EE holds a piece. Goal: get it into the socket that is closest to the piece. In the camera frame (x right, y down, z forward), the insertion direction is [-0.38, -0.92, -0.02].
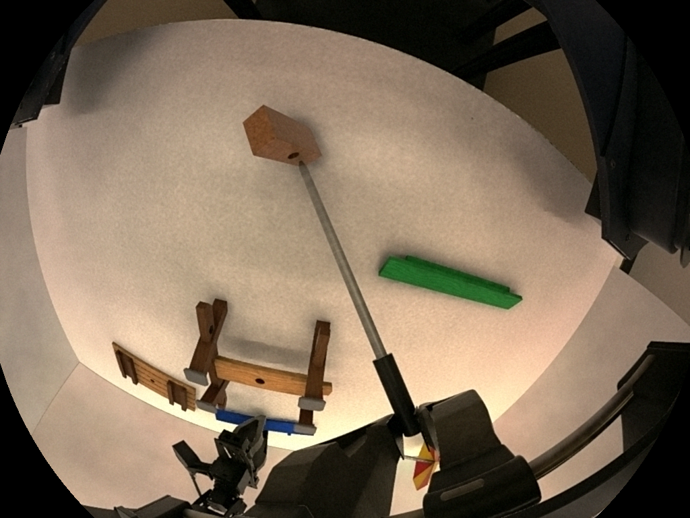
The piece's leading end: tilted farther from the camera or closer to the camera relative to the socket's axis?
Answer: farther

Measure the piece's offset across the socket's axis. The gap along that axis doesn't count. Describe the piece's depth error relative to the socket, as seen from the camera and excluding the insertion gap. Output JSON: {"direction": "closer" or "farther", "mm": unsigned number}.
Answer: {"direction": "farther", "mm": 9.4}

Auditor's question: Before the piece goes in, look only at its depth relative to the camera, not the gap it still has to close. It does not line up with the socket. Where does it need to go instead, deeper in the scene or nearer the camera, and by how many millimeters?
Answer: Nearer the camera, 9.4 mm
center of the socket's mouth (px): [293, 155]
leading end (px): [300, 161]
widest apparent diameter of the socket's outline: 12 px
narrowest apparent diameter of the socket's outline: 5 px
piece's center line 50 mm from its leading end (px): [323, 216]
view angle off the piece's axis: 46°
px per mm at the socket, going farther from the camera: 0.6
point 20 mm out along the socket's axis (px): [303, 180]
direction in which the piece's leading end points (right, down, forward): [-0.37, -0.87, 0.34]
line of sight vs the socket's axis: 64°
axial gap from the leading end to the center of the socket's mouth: 2.3 mm
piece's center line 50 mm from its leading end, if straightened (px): [326, 224]
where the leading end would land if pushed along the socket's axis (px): [299, 159]
